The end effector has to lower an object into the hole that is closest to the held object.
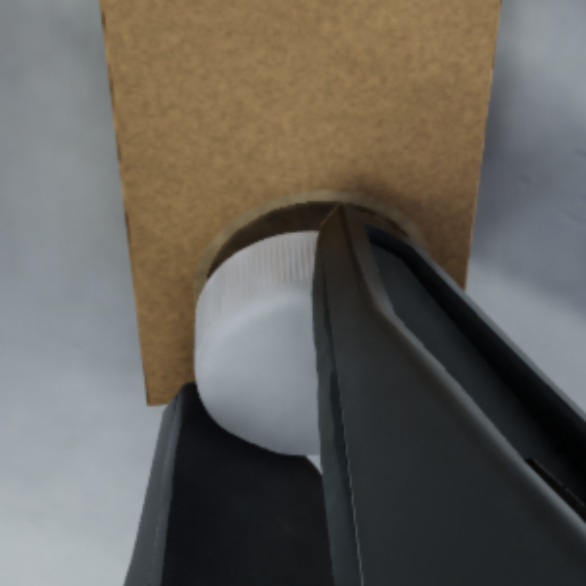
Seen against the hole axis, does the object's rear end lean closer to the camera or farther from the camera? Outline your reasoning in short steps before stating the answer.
If it were straight, the object would be seen about 43° from end-on
It's seen about 41° from end-on
Its rear end leans 43 - 41 = 2° closer to the camera, so its leading end points farther from the camera
Answer: Closer

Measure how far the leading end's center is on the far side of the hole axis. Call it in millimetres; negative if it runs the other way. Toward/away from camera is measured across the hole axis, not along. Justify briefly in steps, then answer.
Leading end at (307, 319), hole at (315, 287)
Gap along the axis ≈ 7.6 mm
Pushed straight in, it lands at (301, 279)
Its miss has a component of 9.8 px closer to the camera
Scale that way ≈ 5.62 px/mm
Offset = 9.8 / 5.62 = 1.7 mm
Answer: -1.7

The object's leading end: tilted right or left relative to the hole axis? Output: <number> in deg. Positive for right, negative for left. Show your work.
Leading end at (307, 319)
10 mm back along its center line: (311, 373)
If it were straight, that would be at (316, 375)
The difference has a component of 4.2 px left
At about 8.3 px/mm, that's 4.2 / 8.3 = 0.5 mm
Its rear end leans asin(0.5 / 10) = 3° that way, so its leading end points right
Answer: 3

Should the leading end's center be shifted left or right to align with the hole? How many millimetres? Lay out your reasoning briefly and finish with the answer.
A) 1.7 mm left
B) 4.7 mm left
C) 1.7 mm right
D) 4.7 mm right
Leading end at (307, 319), hole at (315, 287)
Gap along the axis ≈ 7.6 mm
Pushed straight in, it lands at (301, 279)
Its miss has a component of 12.5 px left
Scale that way ≈ 7.56 px/mm
Offset = 12.5 / 7.56 = 1.7 mm
Answer: C

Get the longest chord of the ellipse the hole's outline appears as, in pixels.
218

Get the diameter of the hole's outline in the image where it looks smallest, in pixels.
161

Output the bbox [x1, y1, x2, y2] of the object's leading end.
[195, 230, 417, 397]

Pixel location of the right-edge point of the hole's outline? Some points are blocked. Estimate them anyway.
(422, 270)

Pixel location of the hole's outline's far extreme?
(327, 362)

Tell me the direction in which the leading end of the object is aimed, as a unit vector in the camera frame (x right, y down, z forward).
[-0.10, -0.62, 0.78]
